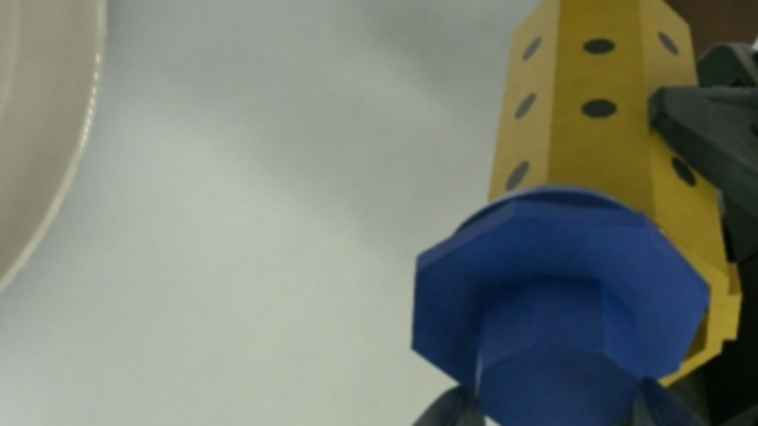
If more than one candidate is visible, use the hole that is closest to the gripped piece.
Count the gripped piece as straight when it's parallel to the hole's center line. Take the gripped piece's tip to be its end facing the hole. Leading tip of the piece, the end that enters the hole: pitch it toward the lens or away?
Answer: Away

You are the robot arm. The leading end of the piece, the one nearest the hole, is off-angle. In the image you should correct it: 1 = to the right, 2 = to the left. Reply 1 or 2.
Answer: 1

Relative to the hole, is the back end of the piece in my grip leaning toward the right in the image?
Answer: Yes

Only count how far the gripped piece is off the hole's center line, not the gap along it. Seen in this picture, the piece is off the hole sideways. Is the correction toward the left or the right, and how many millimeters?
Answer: Toward the right, 9 mm

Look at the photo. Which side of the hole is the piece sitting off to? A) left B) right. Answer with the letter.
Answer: A

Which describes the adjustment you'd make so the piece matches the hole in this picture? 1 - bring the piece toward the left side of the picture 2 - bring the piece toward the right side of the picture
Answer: 2

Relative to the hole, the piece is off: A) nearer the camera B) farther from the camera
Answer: A
